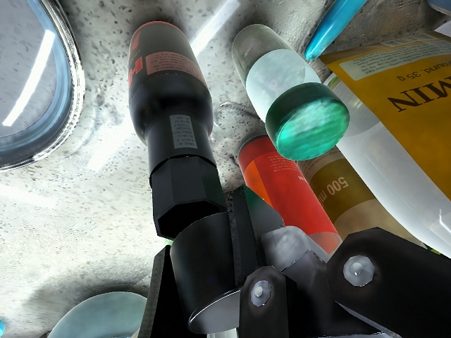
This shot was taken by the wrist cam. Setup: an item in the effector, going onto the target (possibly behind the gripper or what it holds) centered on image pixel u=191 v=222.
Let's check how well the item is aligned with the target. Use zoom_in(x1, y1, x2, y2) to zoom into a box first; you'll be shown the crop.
zoom_in(110, 150, 290, 330)
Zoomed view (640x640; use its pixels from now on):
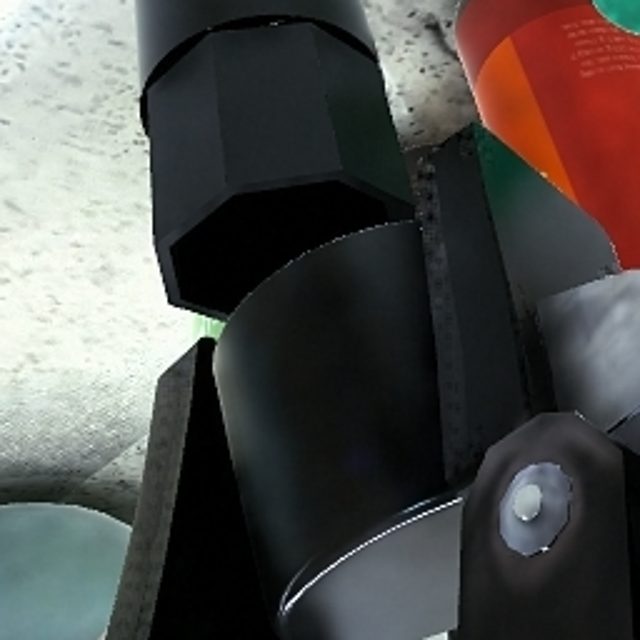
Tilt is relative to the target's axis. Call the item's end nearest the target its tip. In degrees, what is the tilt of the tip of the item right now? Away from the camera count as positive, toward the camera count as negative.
+2°
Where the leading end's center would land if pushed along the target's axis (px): (360, 256)
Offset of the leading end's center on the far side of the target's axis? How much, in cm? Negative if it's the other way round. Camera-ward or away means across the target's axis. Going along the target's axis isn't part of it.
+0.28
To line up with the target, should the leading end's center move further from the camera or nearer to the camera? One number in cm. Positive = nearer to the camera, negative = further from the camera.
+0.28
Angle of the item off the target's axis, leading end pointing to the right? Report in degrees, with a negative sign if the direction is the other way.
-5
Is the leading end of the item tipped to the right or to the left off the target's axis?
Left
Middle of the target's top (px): (290, 256)
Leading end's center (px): (375, 325)
